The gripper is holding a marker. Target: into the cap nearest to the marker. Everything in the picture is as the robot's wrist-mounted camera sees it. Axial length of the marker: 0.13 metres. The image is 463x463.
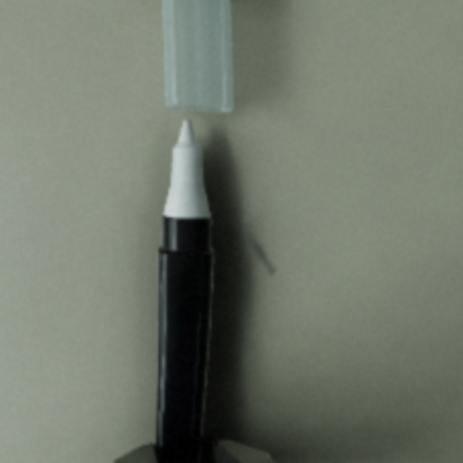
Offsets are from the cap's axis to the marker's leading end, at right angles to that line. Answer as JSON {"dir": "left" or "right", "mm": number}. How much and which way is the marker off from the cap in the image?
{"dir": "left", "mm": 2.1}
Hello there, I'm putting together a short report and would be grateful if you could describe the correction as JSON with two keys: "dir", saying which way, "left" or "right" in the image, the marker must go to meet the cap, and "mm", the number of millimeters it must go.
{"dir": "right", "mm": 2.1}
